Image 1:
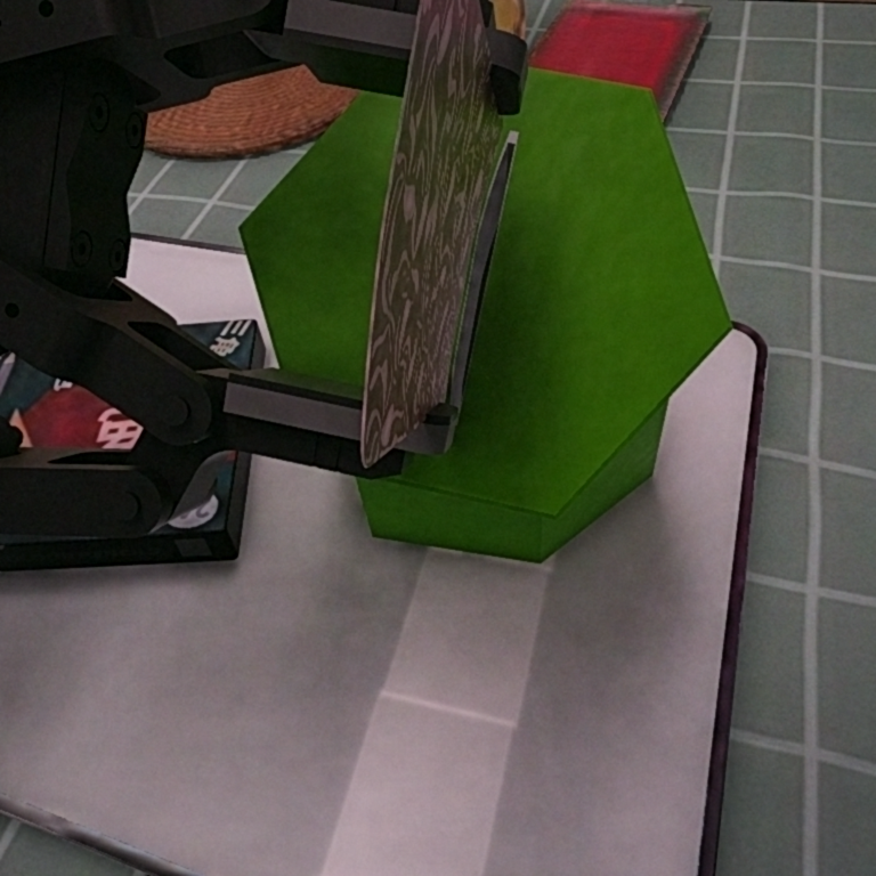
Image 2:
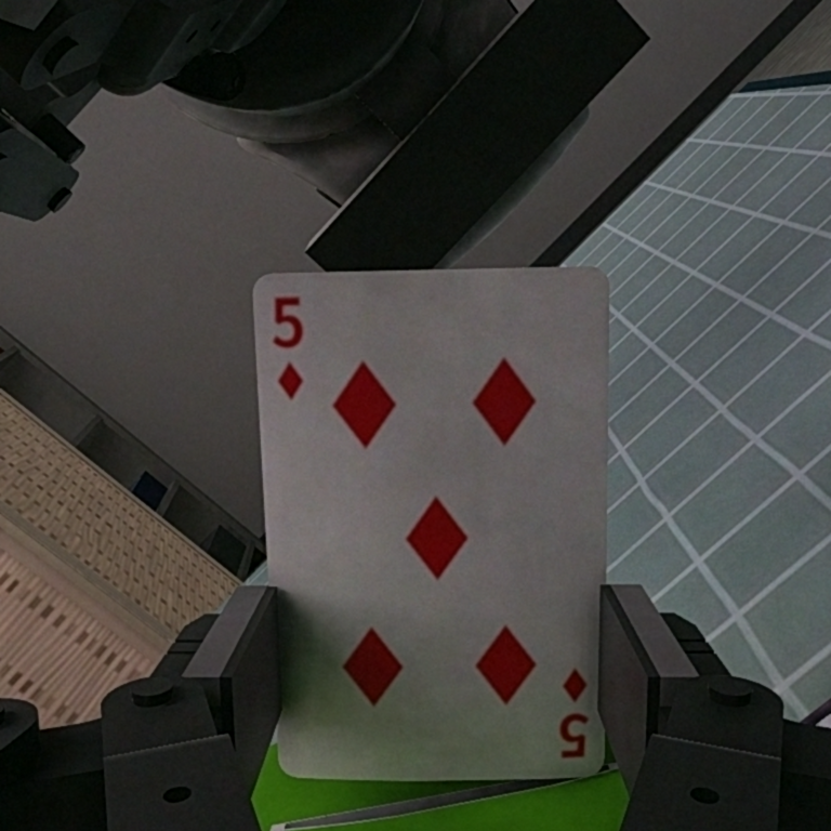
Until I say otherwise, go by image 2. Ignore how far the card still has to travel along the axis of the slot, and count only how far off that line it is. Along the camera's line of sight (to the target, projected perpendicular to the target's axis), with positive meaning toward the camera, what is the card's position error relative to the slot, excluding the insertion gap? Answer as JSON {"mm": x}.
{"mm": 1.6}
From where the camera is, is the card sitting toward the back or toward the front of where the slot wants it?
front
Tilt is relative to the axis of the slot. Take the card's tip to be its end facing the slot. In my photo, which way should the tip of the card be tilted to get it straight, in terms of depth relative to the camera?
Toward the camera
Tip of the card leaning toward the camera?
No
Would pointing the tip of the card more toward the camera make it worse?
No
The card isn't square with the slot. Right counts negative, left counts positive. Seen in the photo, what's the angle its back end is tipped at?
-11°
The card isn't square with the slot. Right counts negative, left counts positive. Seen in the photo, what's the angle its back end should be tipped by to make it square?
11°
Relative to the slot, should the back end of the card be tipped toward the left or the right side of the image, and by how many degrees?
Toward the left side, 11 degrees
